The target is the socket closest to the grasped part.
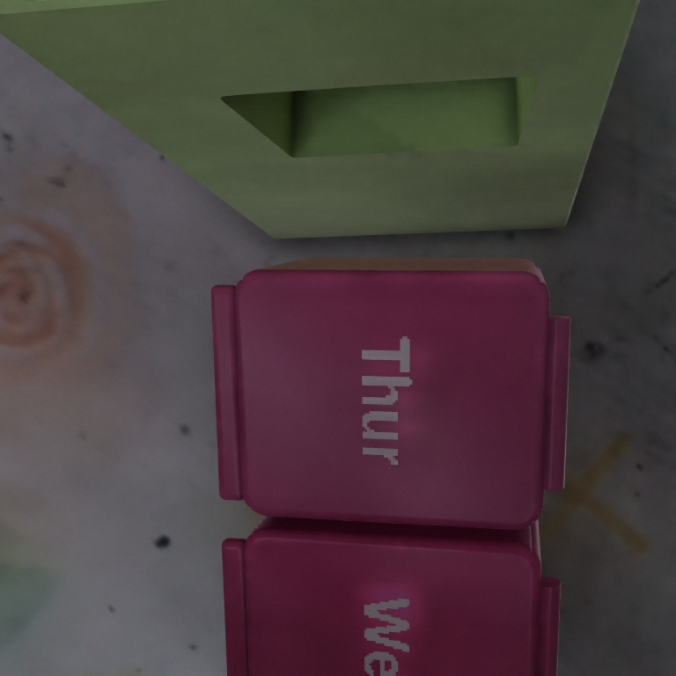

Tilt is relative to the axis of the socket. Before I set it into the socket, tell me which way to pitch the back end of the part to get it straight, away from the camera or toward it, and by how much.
Toward the camera by 15°
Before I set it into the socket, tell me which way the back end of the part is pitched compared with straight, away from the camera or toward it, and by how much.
Away from the camera by 15°
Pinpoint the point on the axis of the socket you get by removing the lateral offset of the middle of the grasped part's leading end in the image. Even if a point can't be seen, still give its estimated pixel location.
(389, 280)
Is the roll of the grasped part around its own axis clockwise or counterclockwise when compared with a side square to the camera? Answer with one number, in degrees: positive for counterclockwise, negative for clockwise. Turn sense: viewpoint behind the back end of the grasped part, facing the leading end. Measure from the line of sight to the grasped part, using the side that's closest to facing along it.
8
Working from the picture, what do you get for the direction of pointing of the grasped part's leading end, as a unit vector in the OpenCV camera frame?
[0.00, -0.99, -0.16]
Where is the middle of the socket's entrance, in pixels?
(388, 122)
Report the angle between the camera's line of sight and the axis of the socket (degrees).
69 degrees
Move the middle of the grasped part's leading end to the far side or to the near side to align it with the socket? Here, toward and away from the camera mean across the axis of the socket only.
far side
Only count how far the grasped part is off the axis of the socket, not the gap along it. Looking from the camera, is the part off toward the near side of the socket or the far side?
Near side
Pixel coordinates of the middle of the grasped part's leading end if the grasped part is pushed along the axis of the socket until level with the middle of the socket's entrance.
(400, 84)
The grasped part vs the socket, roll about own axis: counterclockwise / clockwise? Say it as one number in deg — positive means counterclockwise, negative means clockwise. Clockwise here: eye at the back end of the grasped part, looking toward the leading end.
1
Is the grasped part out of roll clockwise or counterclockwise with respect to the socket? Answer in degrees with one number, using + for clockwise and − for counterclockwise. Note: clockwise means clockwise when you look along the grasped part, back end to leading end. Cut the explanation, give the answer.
-1
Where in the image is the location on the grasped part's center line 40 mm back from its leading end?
(403, 583)
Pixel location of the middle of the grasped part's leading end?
(402, 263)
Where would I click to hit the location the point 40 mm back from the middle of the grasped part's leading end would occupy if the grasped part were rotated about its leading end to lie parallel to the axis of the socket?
(404, 617)
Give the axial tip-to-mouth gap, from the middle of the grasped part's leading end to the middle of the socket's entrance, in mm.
22 mm
